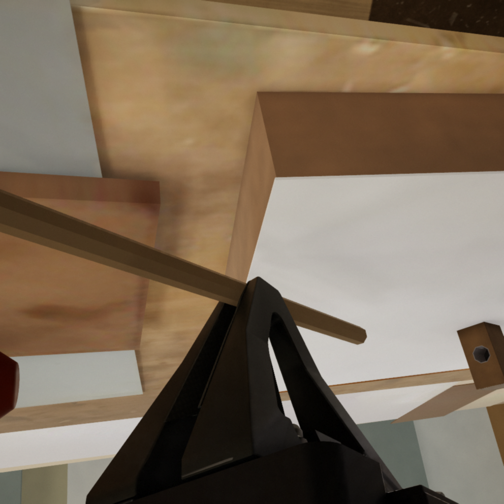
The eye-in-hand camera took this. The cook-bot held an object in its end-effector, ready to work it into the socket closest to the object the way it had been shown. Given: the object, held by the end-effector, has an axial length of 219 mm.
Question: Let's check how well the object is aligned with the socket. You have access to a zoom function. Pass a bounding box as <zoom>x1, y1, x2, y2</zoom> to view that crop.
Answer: <zoom>220, 200, 500, 480</zoom>
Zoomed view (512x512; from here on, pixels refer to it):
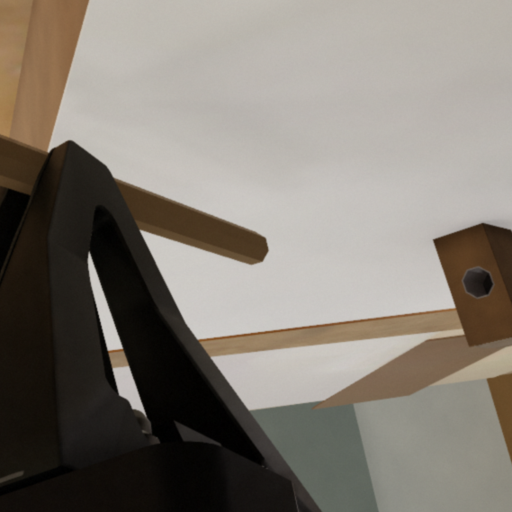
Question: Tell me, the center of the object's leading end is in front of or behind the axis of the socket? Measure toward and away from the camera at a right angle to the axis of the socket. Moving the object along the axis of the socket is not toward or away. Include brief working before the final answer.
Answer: Leading end at (253,248), socket at (477,282)
Gap along the axis ≈ 125.3 mm
Pushed straight in, it lands at (469,281)
Its miss has a component of 9.0 px away from the viewer
Scale that way ≈ 2.8 px/mm
Offset = 9.0 / 2.8 = 3.2 mm
Final answer: Behind
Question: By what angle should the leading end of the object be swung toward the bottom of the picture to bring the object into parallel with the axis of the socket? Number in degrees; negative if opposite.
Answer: -5
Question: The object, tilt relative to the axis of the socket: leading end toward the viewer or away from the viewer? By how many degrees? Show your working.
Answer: If it were straight, the object would be seen about 38° from end-on
It's seen about 28° from end-on
Its rear end leans 38 - 28 = 10° toward the viewer, so its leading end points away from the viewer
Final answer: Away, 10 degrees
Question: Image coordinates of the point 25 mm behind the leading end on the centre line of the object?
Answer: (208,232)
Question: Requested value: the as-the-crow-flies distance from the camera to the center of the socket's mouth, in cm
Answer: 34.2 cm
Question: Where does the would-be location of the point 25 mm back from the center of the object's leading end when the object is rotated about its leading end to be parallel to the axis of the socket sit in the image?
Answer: (192,239)
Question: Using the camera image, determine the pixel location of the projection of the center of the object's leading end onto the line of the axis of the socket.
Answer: (262,249)
